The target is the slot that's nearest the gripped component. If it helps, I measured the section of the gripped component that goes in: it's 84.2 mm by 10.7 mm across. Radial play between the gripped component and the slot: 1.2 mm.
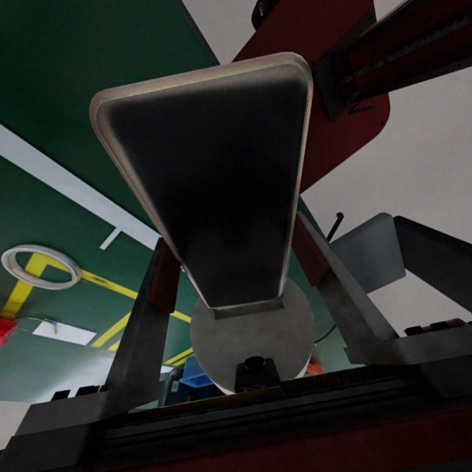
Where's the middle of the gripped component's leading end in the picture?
(246, 301)
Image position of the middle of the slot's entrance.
(248, 308)
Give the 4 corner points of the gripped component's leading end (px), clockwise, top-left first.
(215, 302), (276, 292), (278, 300), (215, 311)
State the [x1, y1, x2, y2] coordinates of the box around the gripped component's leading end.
[215, 292, 278, 311]
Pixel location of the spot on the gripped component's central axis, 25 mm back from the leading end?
(243, 290)
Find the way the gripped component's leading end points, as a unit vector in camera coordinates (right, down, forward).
[0.15, 0.75, 0.65]
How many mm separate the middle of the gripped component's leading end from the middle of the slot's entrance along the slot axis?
12.0 mm
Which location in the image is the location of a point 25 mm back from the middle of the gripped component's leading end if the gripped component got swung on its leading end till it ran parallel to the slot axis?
(243, 287)
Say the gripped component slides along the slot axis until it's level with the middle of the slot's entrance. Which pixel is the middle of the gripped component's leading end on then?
(247, 307)
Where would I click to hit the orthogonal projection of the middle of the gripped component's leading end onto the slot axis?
(246, 302)
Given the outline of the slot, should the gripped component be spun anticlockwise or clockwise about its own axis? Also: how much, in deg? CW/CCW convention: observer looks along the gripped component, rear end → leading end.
0°
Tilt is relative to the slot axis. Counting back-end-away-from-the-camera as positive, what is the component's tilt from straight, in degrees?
-8 degrees
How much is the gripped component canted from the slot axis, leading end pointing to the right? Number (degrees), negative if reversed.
0
